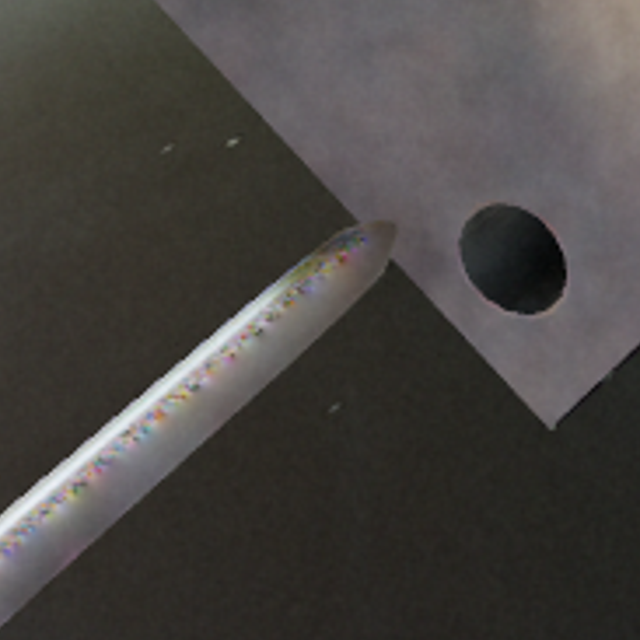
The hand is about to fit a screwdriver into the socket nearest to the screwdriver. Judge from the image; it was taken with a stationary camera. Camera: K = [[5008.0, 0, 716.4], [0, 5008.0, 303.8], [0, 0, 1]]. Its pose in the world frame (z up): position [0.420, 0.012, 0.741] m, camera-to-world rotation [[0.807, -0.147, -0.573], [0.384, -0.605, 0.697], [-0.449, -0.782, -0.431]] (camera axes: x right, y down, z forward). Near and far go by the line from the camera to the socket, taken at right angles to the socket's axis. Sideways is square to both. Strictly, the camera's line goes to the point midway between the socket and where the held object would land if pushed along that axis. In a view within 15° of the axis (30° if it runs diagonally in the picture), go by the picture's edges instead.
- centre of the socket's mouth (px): [512, 259]
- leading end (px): [392, 226]
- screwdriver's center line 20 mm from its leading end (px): [207, 384]
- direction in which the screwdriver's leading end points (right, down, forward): [0.48, -0.46, 0.75]
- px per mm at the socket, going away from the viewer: 12.5
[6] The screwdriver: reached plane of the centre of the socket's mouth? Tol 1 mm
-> no
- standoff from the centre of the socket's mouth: 4.8 mm
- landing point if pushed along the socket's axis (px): [433, 193]
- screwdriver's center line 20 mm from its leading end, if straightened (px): [208, 371]
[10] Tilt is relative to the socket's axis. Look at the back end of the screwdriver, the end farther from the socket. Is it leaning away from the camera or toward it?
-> Away
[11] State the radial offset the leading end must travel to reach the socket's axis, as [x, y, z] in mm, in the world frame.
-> [3.7, -1.1, -4.9]
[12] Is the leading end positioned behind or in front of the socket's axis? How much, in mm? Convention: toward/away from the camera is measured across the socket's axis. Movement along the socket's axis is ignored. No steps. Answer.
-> behind, 1.6 mm
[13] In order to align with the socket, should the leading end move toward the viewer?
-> yes
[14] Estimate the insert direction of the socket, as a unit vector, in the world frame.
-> [0.00, 0.98, -0.21]
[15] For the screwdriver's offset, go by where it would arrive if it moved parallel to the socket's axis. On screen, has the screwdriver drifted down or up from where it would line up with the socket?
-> Up
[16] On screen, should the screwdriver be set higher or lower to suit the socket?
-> lower
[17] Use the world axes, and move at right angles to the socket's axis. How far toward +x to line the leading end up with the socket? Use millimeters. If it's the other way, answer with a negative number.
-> 3.7
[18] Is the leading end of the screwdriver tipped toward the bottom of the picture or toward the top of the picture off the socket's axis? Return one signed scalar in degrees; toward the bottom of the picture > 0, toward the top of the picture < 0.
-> -2
